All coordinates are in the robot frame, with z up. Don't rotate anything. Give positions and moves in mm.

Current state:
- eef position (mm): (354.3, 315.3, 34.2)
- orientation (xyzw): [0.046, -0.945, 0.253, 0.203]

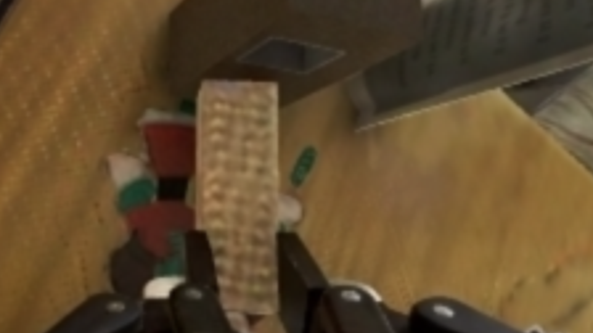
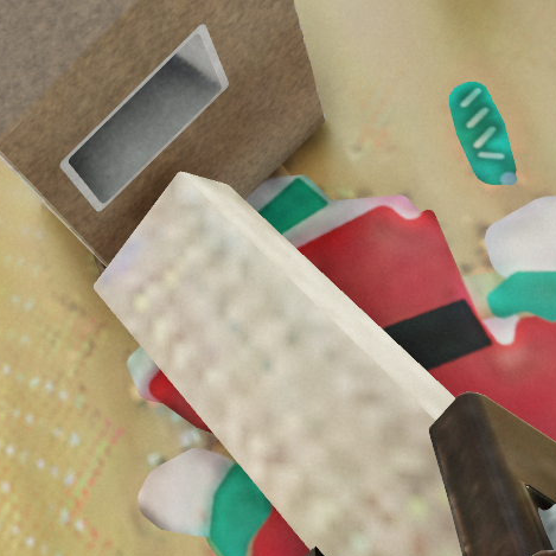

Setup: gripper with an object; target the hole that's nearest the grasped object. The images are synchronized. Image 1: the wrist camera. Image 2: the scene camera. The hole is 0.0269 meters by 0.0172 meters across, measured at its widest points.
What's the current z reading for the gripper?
34.2
